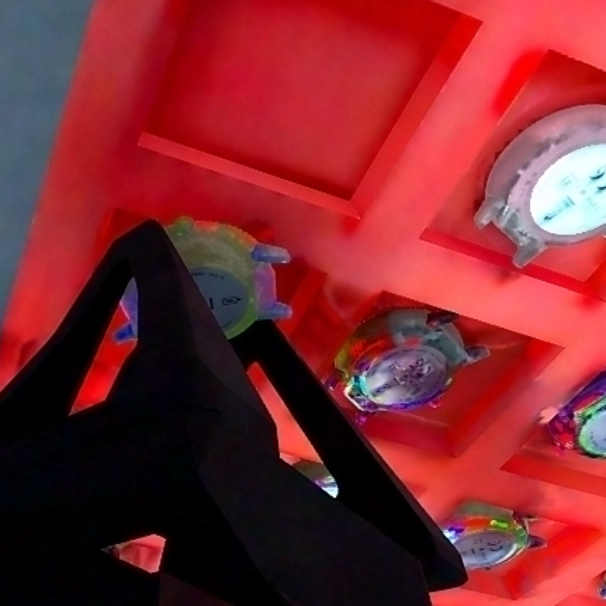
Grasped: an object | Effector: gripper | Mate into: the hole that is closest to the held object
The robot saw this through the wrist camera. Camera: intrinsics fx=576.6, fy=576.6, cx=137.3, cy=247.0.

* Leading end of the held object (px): (193, 277)
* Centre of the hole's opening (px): (188, 314)
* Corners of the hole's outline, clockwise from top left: (115, 205), (329, 272), (248, 402), (62, 352)
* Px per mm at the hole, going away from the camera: 2.5
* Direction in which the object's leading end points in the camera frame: [-0.03, -0.64, 0.77]

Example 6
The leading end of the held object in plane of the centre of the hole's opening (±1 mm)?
No
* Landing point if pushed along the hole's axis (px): (191, 256)

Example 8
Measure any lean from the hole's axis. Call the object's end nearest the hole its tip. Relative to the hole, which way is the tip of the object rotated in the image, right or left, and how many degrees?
Left, 2.3 degrees

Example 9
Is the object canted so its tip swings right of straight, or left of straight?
Left

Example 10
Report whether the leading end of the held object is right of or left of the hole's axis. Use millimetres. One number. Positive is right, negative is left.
2

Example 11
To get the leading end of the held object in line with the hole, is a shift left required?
Yes

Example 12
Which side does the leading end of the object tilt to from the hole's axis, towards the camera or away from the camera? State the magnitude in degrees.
Towards, 8.4°

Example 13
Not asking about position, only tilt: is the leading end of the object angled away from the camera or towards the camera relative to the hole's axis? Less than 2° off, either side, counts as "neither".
Towards

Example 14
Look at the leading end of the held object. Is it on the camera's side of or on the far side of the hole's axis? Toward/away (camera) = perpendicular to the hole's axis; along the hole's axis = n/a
Camera's side
